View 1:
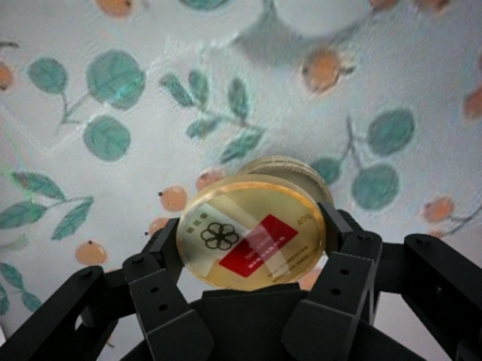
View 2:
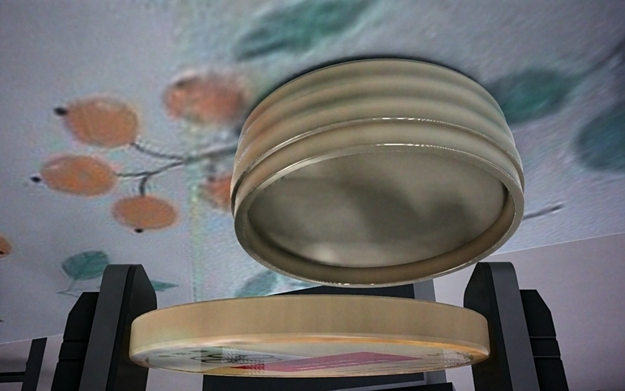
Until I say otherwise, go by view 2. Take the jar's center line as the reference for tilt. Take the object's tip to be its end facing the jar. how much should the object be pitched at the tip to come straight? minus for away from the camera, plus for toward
-12°
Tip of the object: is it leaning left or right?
Right.
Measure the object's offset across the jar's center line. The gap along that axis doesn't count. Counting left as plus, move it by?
-17.0 mm
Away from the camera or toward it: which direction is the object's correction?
Away from the camera.
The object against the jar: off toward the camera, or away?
toward the camera
